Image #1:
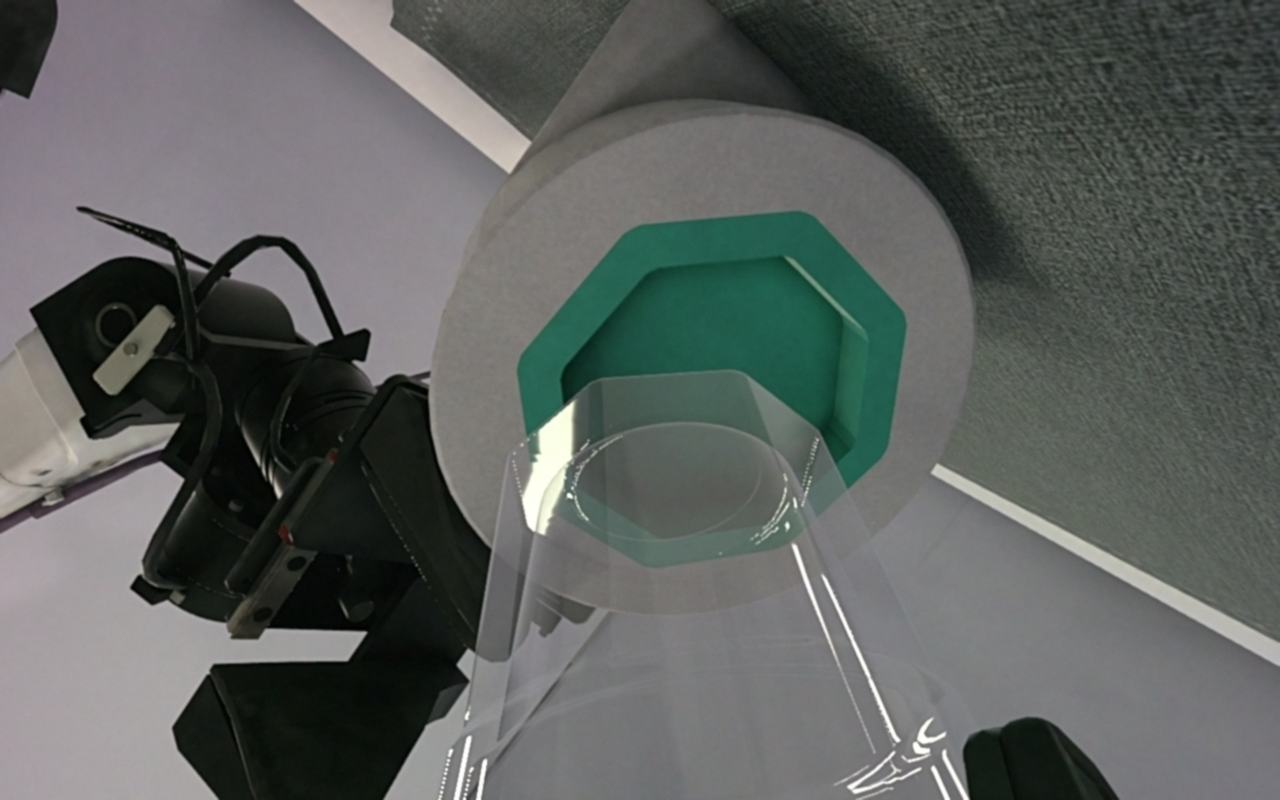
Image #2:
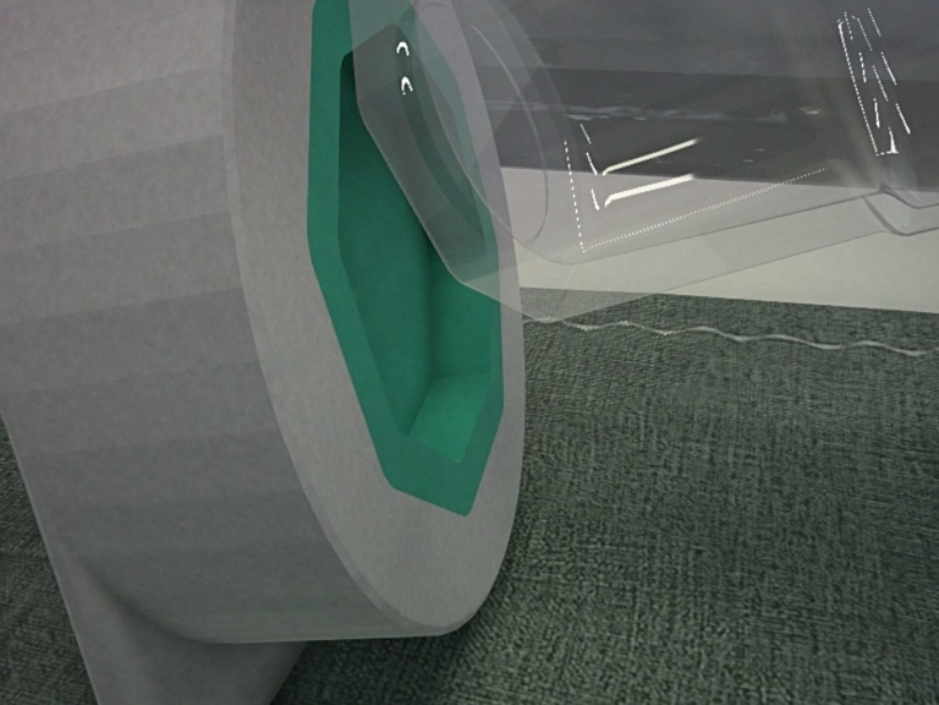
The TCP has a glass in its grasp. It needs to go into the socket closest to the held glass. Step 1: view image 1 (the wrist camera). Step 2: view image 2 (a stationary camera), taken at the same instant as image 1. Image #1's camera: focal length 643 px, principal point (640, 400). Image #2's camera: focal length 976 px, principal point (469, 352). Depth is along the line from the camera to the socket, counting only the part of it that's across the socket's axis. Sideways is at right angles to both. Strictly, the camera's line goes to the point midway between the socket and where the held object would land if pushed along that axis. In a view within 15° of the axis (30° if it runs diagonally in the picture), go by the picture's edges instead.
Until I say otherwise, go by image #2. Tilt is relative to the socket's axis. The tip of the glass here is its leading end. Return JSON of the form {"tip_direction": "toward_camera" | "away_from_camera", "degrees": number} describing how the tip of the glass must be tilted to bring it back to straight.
{"tip_direction": "toward_camera", "degrees": 12}
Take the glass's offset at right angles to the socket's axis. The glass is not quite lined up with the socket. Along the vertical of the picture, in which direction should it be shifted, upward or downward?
Downward
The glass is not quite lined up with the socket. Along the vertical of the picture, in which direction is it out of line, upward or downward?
Upward
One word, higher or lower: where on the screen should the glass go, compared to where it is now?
lower
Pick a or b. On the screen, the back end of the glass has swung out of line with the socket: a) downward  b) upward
b
